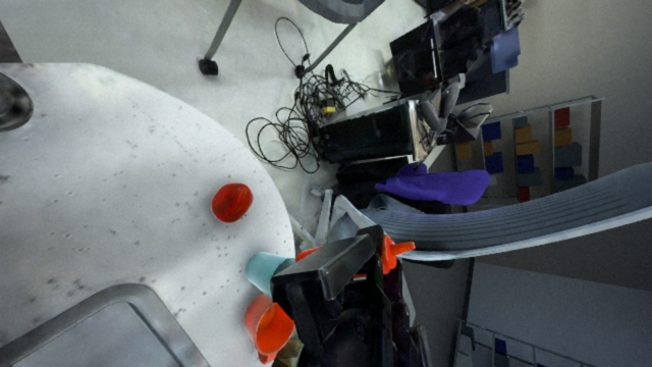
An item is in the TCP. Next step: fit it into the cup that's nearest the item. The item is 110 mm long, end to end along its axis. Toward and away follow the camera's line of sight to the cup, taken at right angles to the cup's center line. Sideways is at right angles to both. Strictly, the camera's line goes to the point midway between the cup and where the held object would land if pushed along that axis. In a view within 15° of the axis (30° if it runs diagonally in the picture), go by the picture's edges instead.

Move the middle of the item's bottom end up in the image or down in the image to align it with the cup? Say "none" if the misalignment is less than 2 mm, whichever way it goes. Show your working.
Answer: Leading end at [305, 267], cup at [288, 280]
Gap along the axis ≈ 24.4 mm
Pushed straight in, it lands at [291, 262]
Its miss has a component of 17.8 px up in the image
Scale that way ≈ 1.0 px/mm
Offset = 17.8 / 1.0 = 17.8 mm
So: Down
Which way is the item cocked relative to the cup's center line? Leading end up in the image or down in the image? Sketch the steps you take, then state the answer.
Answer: Leading end at [305, 267]
50 mm back along its center line: [346, 263]
If it were straight, that would be at [343, 280]
The difference has a component of 18.4 px up in the image
At about 1.2 px/mm, that's 18.4 / 1.2 = 15.3 mm
Its rear end leans asin(15.3 / 50) = 18° that way, so its leading end points down in the image
So: Down
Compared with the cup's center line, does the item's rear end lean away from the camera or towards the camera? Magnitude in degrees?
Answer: Away, 2 degrees
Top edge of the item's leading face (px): [307, 251]
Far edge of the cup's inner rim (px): [302, 285]
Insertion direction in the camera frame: [-0.73, 0.06, 0.68]
